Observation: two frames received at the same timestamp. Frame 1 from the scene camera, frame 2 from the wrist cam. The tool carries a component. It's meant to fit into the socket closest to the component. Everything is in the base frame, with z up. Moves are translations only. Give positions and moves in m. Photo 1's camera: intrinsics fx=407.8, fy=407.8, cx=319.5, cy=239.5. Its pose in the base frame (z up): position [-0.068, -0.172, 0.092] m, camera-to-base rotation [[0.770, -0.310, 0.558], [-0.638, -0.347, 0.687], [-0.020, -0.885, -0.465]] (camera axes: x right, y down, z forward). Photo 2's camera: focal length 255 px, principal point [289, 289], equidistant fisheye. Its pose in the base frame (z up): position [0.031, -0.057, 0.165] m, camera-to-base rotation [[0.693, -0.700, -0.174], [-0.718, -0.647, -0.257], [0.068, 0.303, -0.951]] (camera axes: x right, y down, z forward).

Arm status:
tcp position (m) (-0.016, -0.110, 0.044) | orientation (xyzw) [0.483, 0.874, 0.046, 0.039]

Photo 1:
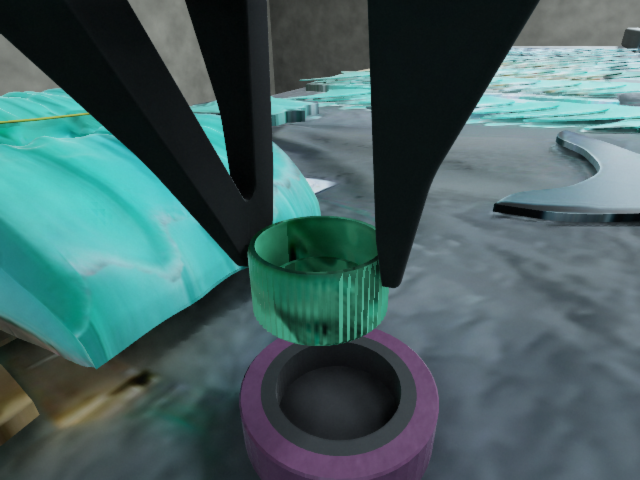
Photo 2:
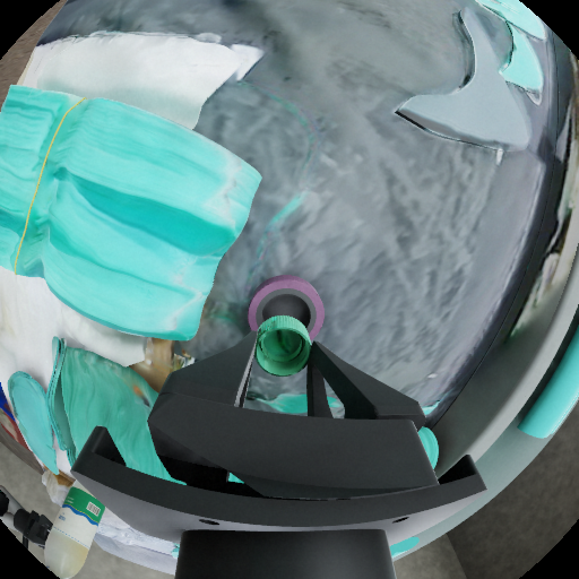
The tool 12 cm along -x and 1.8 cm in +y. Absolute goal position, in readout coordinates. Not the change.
(-0.136, -0.092, 0.044)
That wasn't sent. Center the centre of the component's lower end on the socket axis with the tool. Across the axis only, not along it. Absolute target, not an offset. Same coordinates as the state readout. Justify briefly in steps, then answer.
Now at (-0.016, -0.110, 0.044)
Move by (0.004, -0.002, 0.000)
x: -0.016 + 0.004 = -0.012
y: -0.110 - 0.002 = -0.112
z: 0.044 + 0.000 = 0.044
So: (-0.012, -0.112, 0.044)
